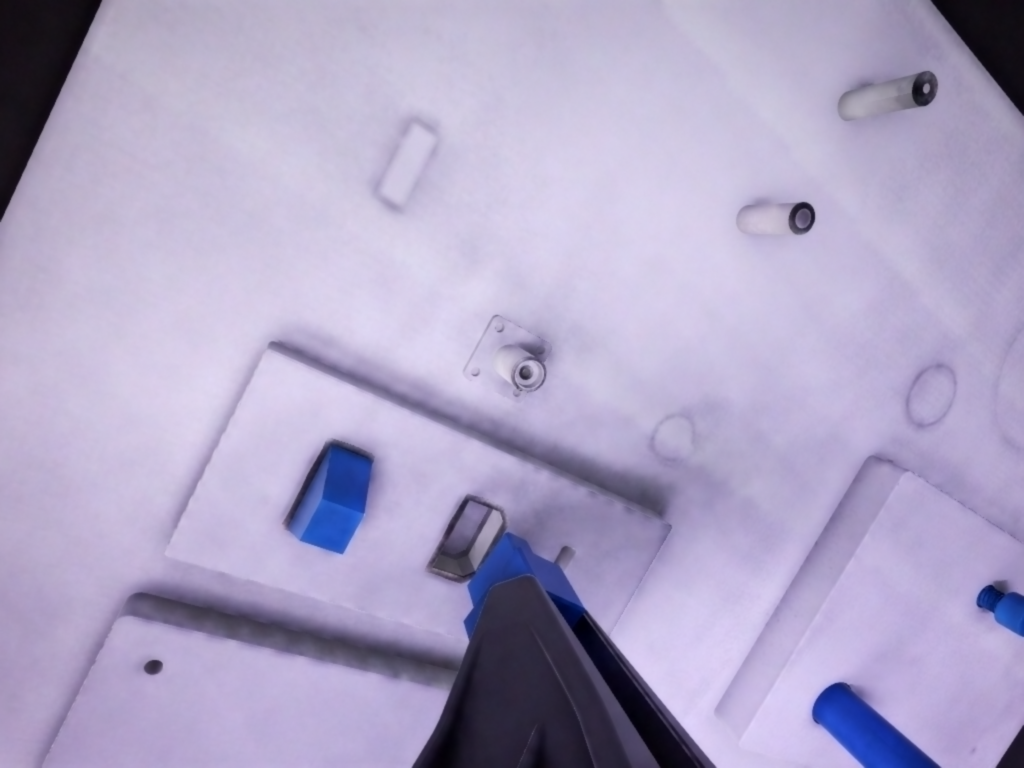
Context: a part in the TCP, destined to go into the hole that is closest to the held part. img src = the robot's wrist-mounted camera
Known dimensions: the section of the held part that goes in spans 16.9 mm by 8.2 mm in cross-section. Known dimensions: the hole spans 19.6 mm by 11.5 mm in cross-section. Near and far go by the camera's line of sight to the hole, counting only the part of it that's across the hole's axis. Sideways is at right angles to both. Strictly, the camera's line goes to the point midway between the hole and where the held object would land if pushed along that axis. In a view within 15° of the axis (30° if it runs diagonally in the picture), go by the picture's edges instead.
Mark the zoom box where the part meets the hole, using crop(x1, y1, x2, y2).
crop(380, 440, 570, 630)
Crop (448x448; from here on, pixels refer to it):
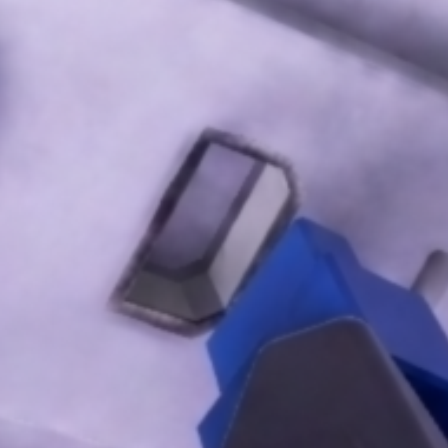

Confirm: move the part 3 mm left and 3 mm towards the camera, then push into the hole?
No. Swing the part's back end 3° right, pivoting on its leading end. Turn it 5° counterclockwise, as seen from its back end. Then make that move, and slide it straight in.

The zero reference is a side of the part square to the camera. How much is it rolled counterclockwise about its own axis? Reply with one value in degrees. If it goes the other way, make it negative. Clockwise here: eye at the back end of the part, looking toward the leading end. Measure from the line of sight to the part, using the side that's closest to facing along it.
35
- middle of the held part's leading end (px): x=282, y=296
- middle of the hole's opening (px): x=213, y=238
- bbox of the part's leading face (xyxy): [207, 217, 348, 366]
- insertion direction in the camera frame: [-0.31, -0.25, 0.92]
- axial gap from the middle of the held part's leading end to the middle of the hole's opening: 11 mm
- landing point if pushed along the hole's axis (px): x=252, y=240
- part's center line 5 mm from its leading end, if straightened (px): x=297, y=324
